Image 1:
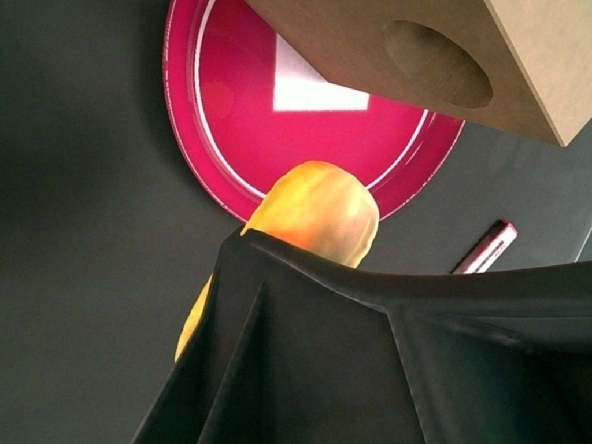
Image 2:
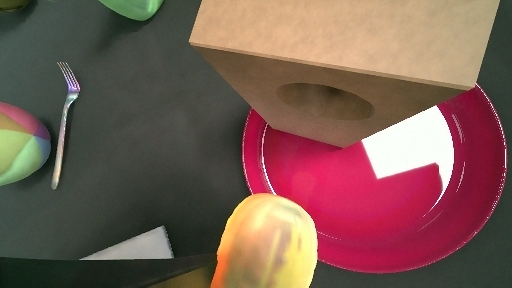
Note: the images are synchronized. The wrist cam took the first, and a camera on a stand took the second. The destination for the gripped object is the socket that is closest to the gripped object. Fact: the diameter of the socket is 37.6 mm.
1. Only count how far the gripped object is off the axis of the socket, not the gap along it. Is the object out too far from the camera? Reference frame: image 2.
No
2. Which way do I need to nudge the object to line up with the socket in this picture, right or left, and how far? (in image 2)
Right, 3 mm
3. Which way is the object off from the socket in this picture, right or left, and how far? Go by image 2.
Left, 3 mm
